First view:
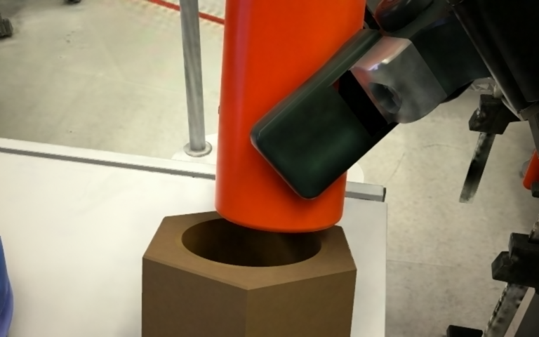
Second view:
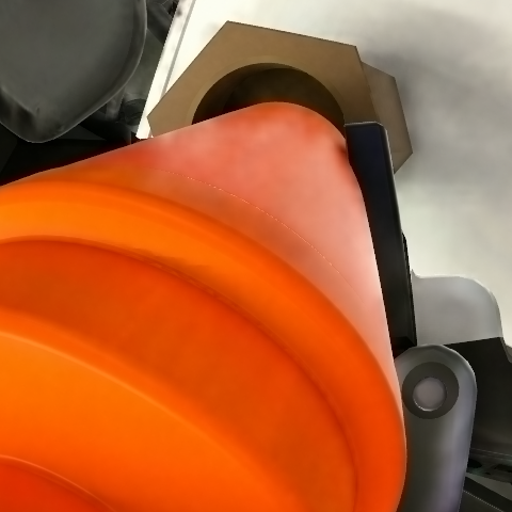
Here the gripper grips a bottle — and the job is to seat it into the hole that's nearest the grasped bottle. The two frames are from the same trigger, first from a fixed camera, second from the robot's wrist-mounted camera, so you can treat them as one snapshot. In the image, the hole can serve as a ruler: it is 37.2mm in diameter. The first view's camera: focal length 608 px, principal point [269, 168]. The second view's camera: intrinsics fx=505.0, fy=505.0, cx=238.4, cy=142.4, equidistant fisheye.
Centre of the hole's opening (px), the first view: [251, 239]
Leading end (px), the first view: [277, 212]
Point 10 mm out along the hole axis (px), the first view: [253, 203]
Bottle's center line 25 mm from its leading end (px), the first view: [285, 121]
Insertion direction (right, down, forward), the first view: [-0.06, 0.97, 0.24]
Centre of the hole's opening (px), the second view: [267, 144]
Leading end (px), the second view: [277, 181]
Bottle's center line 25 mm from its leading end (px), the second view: [260, 211]
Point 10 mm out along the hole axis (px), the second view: [261, 149]
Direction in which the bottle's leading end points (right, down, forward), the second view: [0.19, -0.12, 0.97]
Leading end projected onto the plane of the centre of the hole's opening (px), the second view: [280, 176]
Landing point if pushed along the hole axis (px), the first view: [276, 234]

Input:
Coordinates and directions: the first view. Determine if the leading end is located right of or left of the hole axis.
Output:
Right

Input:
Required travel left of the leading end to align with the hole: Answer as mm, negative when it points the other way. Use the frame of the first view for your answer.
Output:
+6.6

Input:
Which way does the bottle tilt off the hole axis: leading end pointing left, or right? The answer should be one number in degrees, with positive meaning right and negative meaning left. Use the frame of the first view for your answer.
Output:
-1

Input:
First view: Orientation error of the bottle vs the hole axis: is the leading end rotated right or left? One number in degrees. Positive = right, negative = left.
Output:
-1

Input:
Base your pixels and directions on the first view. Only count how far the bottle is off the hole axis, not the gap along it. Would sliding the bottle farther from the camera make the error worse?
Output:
Yes

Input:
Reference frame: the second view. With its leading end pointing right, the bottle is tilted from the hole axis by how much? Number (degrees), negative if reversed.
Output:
0
